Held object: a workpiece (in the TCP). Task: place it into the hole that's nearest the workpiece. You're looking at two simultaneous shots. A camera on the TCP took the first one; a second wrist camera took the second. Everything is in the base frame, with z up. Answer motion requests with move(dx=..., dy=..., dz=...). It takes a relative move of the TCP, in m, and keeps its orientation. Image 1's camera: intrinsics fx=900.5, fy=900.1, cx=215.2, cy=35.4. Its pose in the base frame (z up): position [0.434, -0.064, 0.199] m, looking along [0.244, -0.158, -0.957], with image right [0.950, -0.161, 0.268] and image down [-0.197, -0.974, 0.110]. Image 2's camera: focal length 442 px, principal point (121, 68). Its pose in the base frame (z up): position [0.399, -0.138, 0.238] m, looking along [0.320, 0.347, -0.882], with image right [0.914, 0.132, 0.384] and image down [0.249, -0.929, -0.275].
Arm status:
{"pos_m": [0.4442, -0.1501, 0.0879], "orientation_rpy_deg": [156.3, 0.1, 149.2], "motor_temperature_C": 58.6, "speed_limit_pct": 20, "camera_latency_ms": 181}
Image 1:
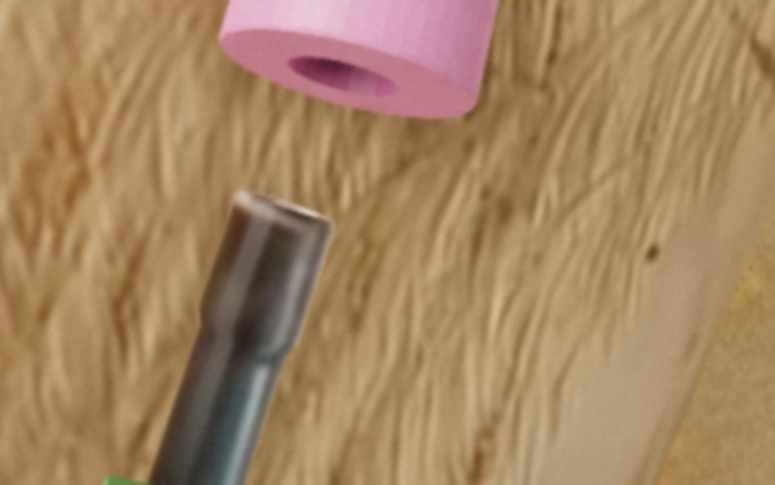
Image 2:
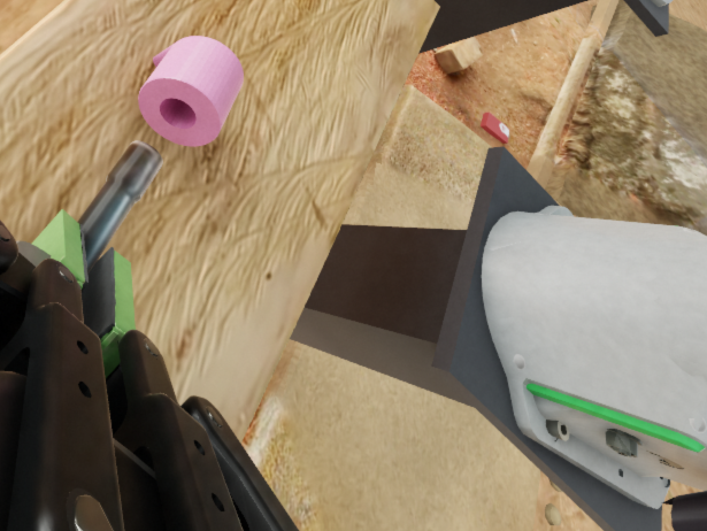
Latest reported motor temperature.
58.6 C
